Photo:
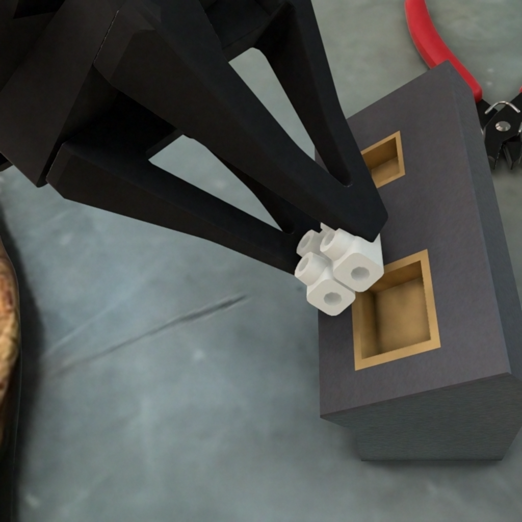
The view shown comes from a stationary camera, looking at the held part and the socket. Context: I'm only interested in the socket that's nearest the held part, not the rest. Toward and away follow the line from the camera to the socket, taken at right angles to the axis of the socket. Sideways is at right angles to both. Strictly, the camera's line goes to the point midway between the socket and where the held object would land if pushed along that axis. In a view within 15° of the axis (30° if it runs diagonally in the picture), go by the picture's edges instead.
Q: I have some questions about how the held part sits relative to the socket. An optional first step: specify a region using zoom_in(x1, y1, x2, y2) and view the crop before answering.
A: zoom_in(270, 200, 490, 420)
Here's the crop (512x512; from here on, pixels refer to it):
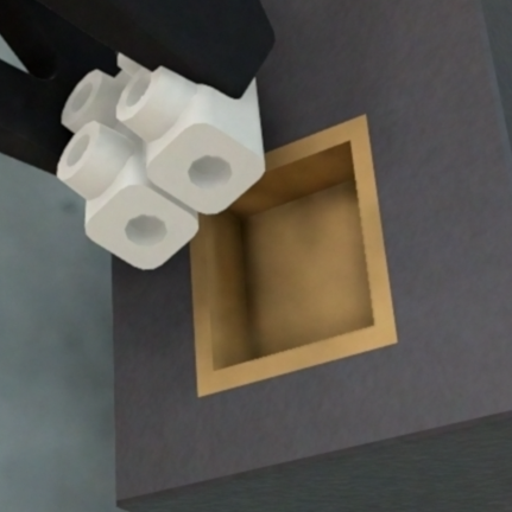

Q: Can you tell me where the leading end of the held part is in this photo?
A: (205, 157)

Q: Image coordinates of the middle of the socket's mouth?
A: (281, 255)

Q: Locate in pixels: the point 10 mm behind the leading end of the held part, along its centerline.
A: (139, 114)

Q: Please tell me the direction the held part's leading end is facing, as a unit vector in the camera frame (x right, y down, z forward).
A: [0.81, 0.51, 0.29]

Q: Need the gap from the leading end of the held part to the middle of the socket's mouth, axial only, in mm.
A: 16.2

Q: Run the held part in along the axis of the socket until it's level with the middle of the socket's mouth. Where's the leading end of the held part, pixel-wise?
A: (281, 208)

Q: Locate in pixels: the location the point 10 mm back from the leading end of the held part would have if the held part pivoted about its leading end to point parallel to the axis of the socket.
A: (154, 122)

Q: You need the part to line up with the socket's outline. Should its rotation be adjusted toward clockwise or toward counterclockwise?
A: It should be adjusted toward clockwise.

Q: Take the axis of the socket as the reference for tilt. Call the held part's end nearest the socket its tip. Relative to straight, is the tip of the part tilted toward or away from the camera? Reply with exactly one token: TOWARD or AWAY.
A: TOWARD

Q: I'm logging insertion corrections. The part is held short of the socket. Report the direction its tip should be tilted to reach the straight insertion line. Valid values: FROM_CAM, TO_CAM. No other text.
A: FROM_CAM

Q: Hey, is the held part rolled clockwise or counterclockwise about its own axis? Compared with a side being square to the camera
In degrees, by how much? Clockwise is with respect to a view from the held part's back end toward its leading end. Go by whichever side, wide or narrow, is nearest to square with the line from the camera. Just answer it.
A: 29° clockwise

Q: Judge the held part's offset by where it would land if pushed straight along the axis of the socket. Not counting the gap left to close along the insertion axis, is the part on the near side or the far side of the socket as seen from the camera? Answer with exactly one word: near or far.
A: far

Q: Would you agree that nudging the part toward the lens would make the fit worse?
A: No

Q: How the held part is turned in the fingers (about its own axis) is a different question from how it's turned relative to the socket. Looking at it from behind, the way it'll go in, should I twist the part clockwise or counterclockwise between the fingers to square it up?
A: clockwise
